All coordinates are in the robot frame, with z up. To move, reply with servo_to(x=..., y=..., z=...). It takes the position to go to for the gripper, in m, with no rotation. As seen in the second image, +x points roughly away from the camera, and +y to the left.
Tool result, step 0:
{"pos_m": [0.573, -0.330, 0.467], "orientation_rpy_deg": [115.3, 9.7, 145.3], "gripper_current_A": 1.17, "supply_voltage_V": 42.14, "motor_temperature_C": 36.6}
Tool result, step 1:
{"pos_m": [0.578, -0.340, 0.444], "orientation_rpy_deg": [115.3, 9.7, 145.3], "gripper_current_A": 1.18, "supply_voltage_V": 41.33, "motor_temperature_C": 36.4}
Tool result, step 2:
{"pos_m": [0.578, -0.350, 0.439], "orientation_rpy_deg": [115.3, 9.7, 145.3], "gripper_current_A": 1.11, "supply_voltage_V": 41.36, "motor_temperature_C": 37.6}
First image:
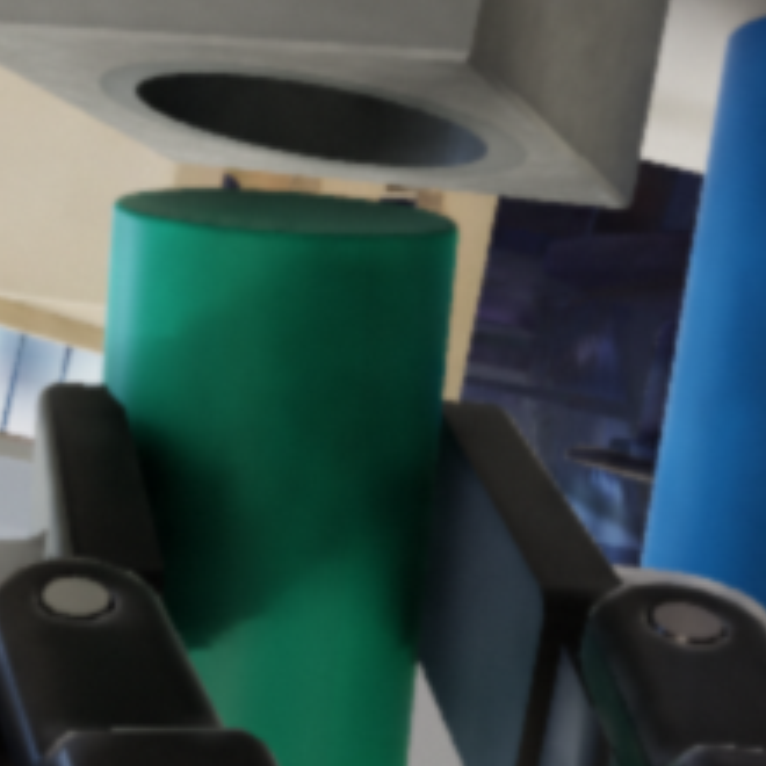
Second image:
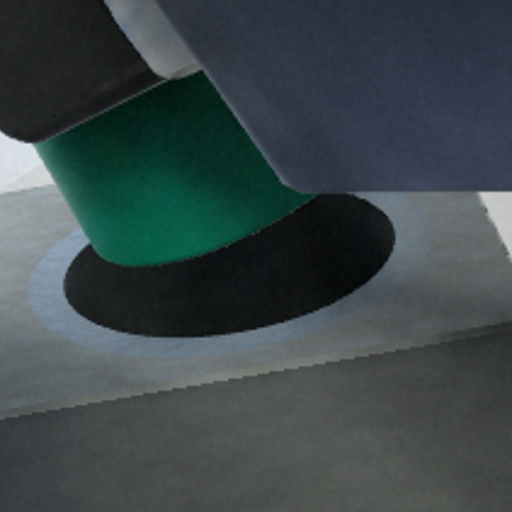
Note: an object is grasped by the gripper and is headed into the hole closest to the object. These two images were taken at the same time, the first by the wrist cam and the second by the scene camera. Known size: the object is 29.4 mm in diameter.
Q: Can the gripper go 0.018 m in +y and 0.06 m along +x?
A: servo_to(x=0.638, y=-0.332, z=0.439)

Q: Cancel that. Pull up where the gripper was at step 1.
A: [0.578, -0.340, 0.444]
